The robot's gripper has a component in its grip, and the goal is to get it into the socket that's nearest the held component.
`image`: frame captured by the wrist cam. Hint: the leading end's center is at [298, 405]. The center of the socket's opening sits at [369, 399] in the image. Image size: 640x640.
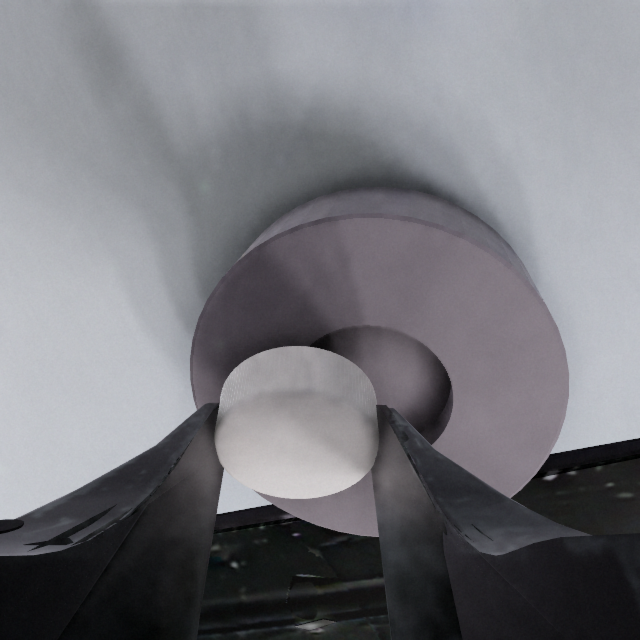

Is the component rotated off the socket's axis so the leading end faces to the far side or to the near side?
near side
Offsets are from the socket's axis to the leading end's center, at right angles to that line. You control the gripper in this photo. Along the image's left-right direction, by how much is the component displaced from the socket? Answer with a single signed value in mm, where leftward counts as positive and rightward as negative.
+19 mm
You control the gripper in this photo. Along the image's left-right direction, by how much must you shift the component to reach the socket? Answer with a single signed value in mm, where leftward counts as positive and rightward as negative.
-19 mm
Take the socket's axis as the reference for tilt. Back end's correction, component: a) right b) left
b
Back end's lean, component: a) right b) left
a
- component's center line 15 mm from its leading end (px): [296, 448]
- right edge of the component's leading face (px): [374, 413]
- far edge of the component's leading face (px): [287, 455]
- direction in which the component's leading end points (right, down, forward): [0.00, -0.60, 0.80]
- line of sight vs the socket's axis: 33°
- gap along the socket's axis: 8 mm
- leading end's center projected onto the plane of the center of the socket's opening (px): [303, 389]
